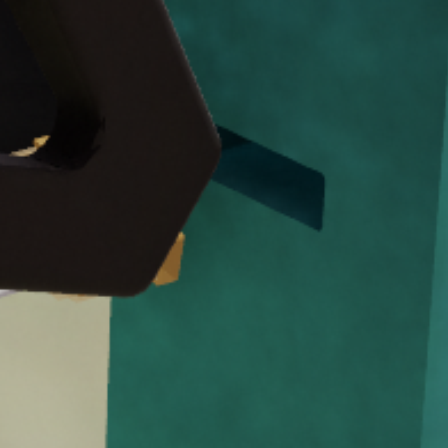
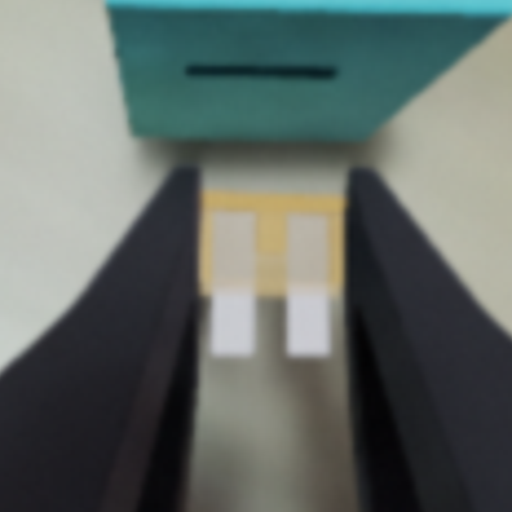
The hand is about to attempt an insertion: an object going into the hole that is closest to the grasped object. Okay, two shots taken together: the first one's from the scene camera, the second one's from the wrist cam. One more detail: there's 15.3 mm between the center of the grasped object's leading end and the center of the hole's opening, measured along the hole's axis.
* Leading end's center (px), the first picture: [113, 205]
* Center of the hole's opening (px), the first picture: [248, 168]
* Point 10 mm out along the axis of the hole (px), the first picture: [156, 193]
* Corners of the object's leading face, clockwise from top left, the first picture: [50, 132], [186, 235], [179, 282], [44, 177]
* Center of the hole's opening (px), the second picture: [262, 71]
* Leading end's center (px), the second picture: [270, 195]
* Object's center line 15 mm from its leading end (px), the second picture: [270, 327]
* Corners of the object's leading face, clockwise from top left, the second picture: [191, 194], [199, 190], [350, 196], [337, 199]
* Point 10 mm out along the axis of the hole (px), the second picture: [263, 151]
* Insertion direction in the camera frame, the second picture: [0.00, -0.95, 0.30]
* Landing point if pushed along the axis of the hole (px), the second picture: [269, 71]
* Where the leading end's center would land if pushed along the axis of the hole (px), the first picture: [254, 166]

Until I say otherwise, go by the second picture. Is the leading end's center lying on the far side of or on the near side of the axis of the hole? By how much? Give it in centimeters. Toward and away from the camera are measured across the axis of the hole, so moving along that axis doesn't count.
Near side, 0.04 cm

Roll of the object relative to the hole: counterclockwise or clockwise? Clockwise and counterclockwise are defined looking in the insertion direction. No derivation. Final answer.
Clockwise
